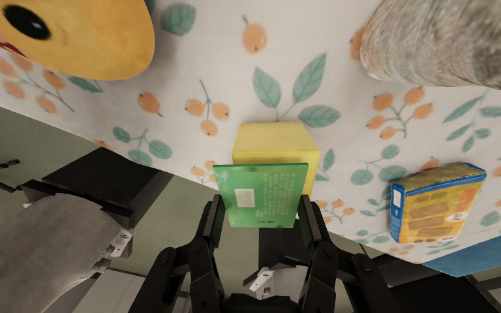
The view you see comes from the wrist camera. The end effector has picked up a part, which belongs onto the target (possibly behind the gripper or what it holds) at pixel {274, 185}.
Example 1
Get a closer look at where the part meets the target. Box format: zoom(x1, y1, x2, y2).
zoom(200, 100, 390, 290)
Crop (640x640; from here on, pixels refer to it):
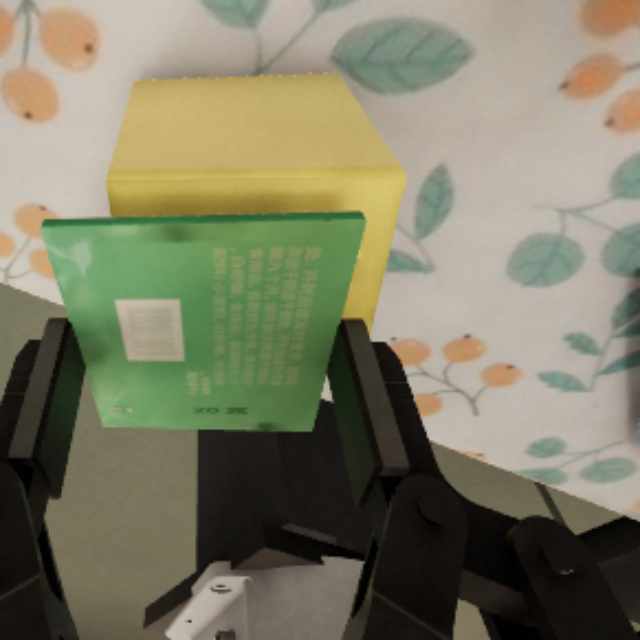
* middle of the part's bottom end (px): (202, 339)
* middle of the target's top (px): (248, 287)
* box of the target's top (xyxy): [103, 174, 410, 372]
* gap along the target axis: 8.0 mm
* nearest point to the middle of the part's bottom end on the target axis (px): (251, 309)
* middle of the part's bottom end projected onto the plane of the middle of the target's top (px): (202, 317)

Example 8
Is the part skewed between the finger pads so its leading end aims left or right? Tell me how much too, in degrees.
Can't tell exactly from this view: probably between 35° left and 11° right. A closer look or another angle would help.

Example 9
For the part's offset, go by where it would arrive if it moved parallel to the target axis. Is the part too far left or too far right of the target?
left

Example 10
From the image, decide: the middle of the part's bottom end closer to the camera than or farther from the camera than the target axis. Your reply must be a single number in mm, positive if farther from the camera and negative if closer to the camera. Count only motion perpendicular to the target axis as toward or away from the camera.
11.2

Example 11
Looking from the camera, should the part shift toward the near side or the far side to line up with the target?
Near side

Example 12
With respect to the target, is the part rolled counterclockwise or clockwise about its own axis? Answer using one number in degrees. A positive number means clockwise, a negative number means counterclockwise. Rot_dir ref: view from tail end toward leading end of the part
0

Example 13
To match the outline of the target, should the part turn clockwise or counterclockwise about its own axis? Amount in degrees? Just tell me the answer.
0°

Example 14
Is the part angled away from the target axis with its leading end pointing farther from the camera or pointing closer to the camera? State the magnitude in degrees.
7° closer

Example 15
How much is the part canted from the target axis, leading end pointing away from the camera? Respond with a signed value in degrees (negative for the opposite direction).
-7

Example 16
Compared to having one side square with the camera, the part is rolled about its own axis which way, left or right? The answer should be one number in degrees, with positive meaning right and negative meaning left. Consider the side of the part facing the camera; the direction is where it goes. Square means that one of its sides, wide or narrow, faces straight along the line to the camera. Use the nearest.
-2
